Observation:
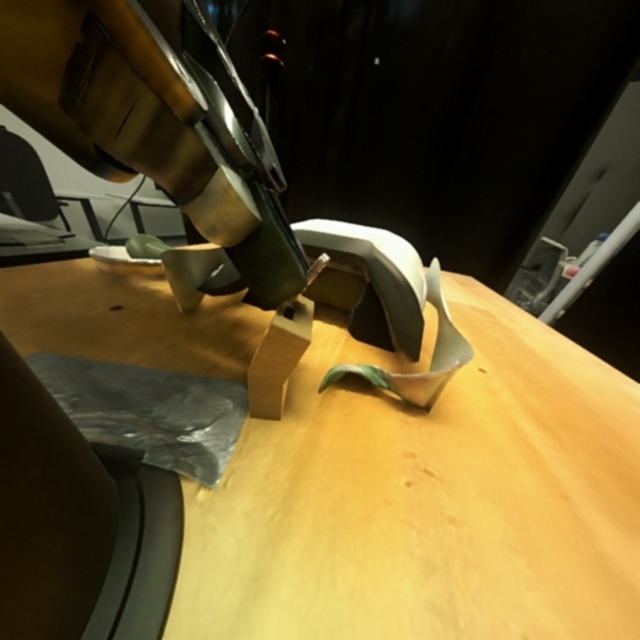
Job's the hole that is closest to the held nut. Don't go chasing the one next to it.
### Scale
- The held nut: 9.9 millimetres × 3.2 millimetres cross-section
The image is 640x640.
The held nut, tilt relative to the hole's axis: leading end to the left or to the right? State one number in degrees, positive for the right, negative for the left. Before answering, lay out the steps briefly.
Leading end at (289, 300)
20 mm back along its center line: (320, 264)
If it were straight, that would be at (312, 258)
The difference has a component of 9.4 px to the right
At about 2.64 px/mm, that's 9.4 / 2.64 = 3.6 mm
Its rear end leans asin(3.6 / 20) = 10° that way, so its leading end points to the left
=> -10
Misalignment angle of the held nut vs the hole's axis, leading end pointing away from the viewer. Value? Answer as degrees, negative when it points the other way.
1
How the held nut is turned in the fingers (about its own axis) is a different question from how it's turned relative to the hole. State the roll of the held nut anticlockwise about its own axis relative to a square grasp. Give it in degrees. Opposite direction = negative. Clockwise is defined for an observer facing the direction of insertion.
-1
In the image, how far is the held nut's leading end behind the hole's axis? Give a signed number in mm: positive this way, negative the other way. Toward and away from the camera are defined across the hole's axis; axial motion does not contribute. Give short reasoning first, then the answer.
Leading end at (289, 300), hole at (289, 313)
Gap along the axis ≈ 3.5 mm
Pushed straight in, it lands at (286, 307)
Its miss has a component of 3.3 px away from the viewer
Scale that way ≈ 1.03 px/mm
Offset = 3.3 / 1.03 = 3.2 mm
=> 3.2
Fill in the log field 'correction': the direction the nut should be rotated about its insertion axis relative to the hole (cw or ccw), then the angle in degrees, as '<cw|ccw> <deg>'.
ccw 10
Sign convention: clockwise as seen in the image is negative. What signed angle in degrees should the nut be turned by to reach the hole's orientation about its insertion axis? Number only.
10
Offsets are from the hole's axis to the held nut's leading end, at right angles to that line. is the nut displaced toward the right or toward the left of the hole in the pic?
toward the left
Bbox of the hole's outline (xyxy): [282, 305, 295, 321]
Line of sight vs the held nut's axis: 66 degrees
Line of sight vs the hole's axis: 64 degrees
